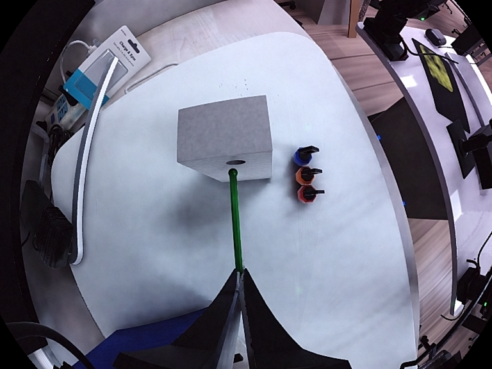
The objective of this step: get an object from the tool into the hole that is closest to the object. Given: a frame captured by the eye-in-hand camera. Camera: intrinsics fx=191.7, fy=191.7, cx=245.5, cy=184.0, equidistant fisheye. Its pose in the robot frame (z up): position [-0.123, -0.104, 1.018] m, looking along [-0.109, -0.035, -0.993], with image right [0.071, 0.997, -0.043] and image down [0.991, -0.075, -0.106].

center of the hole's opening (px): [235, 162]
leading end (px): [232, 168]
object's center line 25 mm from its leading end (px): [235, 212]
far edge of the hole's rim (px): [235, 164]
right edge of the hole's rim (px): [245, 162]
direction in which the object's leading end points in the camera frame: [-0.06, -0.99, 0.12]
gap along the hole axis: 2.3 mm
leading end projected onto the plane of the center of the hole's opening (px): [232, 164]
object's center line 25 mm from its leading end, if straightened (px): [235, 212]

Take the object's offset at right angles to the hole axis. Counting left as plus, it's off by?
1.9 mm

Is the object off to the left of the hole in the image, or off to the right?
It's off to the left.

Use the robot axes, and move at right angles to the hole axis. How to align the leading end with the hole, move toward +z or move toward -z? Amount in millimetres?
Can't tell exactly from this view: probably between 0.0 mm and 11.0 mm +z. A closer look or another angle would help.

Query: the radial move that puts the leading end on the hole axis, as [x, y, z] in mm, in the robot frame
[0.0, 2.2, 3.7]

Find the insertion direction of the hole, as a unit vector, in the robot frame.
[-1.00, 0.00, 0.00]

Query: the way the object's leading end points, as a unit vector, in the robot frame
[-1.00, 0.01, -0.01]

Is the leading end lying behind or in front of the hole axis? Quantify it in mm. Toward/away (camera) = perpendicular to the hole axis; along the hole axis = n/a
Unclear from this view: probably between 2.0 mm behind and 13.0 mm behind. A closer look or another angle would help.

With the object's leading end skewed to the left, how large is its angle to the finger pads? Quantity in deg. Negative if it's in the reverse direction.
0
